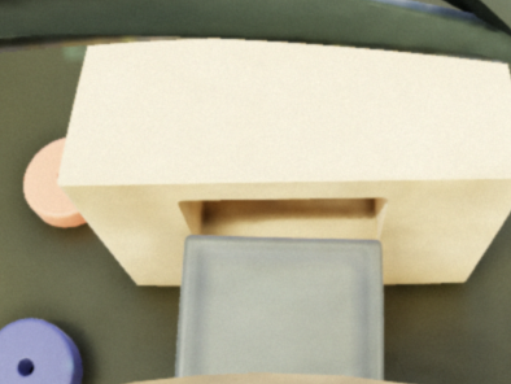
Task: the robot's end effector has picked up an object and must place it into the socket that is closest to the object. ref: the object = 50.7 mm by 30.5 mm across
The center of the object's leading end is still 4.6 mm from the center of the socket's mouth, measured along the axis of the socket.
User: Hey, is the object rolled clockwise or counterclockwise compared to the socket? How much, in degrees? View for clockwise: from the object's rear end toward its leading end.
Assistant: clockwise, 3 deg
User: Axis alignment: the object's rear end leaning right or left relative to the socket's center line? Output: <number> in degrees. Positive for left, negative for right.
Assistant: 1
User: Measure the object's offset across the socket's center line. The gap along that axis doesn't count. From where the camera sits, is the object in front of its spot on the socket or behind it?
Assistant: behind
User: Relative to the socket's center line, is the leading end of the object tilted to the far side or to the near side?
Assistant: near side
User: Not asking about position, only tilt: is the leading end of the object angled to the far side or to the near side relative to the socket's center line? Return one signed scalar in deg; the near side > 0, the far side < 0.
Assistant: 6
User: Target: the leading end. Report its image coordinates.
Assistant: x=283, y=251
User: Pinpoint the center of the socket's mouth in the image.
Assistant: x=285, y=226
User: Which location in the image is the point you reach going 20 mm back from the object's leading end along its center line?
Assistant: x=281, y=323
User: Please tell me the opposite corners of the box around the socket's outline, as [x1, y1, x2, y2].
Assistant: [176, 197, 389, 249]
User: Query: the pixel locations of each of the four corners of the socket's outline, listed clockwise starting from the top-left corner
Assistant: x=176, y=200, x=389, y=197, x=377, y=247, x=198, y=249
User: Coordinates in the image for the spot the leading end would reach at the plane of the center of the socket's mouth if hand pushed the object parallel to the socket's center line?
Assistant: x=283, y=236
